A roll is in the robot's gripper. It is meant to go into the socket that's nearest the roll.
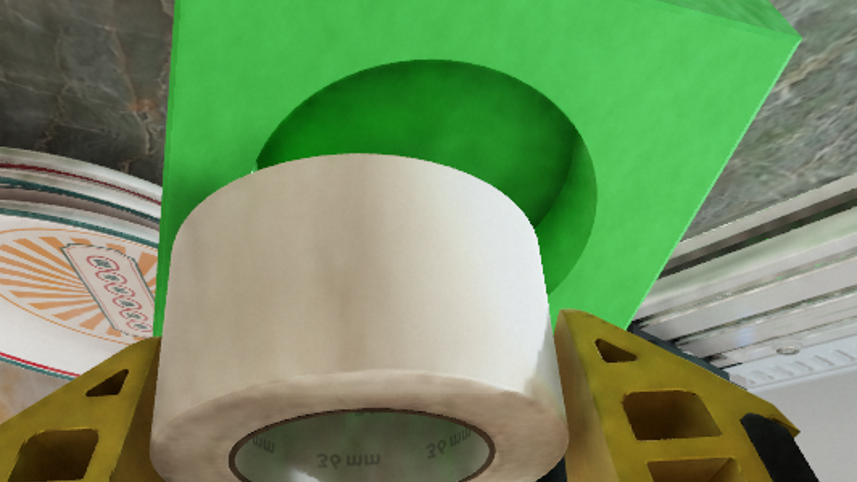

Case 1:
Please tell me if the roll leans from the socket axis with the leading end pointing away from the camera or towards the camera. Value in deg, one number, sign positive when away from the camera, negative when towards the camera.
-16
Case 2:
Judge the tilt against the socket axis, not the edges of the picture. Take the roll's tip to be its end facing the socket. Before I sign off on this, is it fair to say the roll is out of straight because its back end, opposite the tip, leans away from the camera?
Yes
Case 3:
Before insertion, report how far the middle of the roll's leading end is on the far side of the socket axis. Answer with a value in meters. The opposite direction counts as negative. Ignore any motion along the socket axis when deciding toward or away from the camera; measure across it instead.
0.0022
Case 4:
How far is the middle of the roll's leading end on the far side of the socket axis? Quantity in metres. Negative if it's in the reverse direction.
0.0022
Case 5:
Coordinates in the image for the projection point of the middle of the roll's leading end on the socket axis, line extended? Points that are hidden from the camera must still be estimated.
[427, 260]
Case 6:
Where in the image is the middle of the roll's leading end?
[358, 273]
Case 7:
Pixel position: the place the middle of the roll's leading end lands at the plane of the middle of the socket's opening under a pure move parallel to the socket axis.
[358, 235]
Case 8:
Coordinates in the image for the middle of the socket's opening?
[423, 222]
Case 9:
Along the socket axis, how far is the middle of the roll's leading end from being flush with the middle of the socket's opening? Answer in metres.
0.0113 m
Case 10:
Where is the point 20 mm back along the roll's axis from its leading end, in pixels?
[361, 370]
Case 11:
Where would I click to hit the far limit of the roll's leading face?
[369, 356]
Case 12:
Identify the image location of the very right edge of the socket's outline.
[596, 212]
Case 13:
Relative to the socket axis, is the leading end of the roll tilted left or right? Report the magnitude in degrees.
0 deg
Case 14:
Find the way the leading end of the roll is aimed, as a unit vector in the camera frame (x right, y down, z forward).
[-0.06, -0.86, 0.51]
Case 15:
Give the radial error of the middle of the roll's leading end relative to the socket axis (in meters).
0.0129
